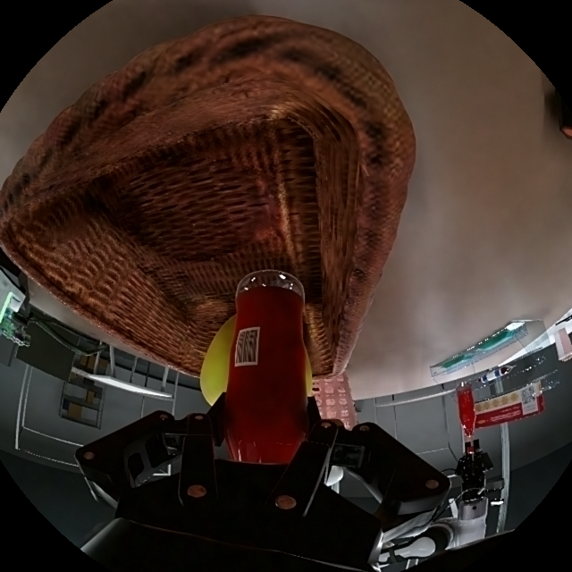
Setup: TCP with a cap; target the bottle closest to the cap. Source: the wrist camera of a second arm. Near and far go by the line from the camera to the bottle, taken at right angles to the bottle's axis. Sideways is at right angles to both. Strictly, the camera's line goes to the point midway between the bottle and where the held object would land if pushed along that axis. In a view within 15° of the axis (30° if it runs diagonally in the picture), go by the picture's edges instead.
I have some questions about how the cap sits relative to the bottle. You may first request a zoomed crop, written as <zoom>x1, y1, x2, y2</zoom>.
<zoom>420, 390, 520, 490</zoom>
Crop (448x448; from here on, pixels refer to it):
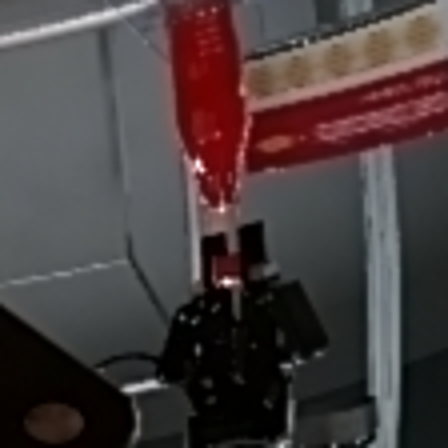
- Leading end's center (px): [232, 254]
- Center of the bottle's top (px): [221, 229]
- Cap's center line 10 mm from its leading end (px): [233, 268]
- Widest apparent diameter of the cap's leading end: 41 px
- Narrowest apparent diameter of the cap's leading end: 2 px
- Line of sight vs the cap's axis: 87 degrees
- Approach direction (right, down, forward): [0.01, -0.84, 0.55]
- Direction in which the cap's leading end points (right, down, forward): [0.22, -0.72, 0.66]
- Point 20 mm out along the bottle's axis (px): [223, 256]

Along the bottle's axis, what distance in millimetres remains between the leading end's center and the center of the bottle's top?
Hard to tell at this size: about 0 to 48 mm. A closer look would help.
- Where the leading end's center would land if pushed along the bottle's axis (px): [231, 228]
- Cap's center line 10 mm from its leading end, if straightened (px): [233, 268]

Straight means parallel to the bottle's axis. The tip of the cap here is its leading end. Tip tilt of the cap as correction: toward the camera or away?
As correction, the tip should be tilted 15° toward the camera.

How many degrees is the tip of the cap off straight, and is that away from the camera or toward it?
15°, away from the camera

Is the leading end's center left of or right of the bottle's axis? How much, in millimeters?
Hard to tell from this view: somewhere between 4.0 mm right and 16.0 mm right. I'd look again from closer, or from another side.
